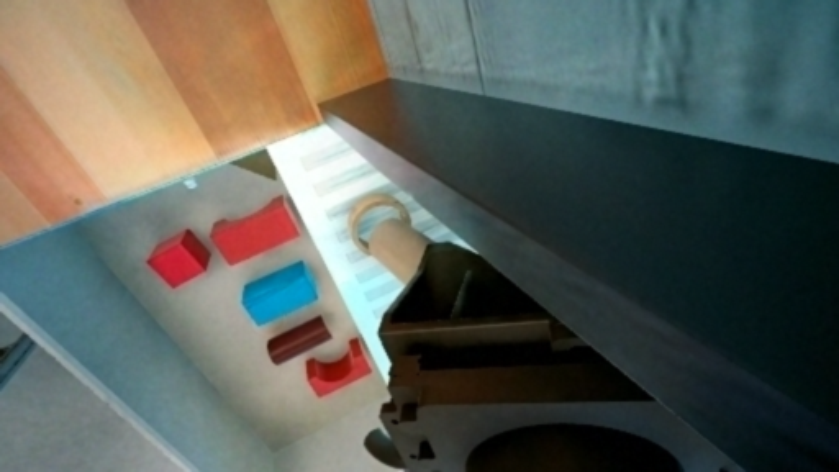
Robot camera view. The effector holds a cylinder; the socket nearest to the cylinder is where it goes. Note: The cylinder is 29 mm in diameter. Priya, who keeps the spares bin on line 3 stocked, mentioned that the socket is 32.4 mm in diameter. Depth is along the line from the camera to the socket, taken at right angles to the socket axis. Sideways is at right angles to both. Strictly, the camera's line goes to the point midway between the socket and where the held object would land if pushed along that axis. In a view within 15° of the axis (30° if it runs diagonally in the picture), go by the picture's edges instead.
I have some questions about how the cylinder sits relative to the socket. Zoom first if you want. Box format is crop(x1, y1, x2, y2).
crop(280, 150, 450, 320)
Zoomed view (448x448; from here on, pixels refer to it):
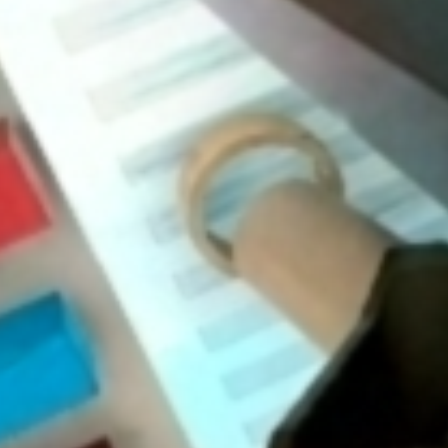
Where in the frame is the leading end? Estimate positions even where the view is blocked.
[287, 237]
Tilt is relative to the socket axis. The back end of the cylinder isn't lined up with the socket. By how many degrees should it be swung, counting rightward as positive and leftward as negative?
-12°
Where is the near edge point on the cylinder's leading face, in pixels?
[260, 190]
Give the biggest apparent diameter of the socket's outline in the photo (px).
132 px
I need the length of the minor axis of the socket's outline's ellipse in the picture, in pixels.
117 px
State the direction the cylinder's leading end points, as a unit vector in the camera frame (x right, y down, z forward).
[-0.52, -0.34, 0.78]
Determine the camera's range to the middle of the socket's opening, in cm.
25.0 cm
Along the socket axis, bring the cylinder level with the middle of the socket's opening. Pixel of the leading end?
[273, 213]
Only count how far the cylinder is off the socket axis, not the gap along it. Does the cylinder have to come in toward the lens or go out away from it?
in
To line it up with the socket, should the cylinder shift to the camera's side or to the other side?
the camera's side
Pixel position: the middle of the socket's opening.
[268, 209]
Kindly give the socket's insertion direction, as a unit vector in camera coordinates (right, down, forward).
[-0.32, -0.41, 0.85]
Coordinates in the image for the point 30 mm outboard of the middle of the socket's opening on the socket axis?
[300, 262]
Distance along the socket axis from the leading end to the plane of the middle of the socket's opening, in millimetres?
13.8 mm
